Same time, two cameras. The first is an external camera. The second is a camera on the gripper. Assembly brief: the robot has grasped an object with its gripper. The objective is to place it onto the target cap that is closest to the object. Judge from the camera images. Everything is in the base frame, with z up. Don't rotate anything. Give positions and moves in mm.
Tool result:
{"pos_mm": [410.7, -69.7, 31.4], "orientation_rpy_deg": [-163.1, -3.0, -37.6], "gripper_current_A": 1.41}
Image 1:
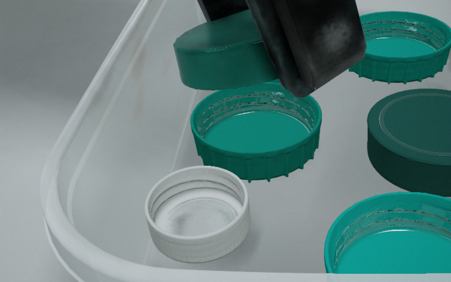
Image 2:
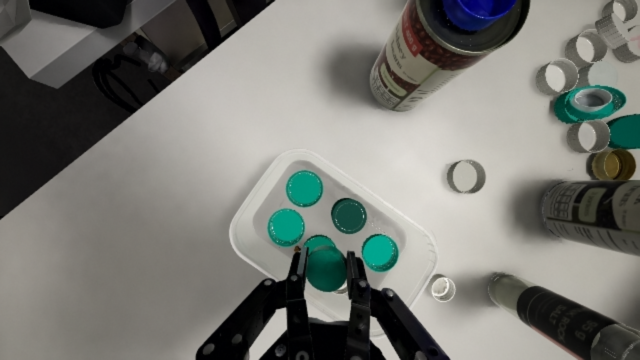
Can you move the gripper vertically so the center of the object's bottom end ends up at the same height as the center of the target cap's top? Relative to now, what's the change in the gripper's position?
[0.0, 0.0, -22.3]
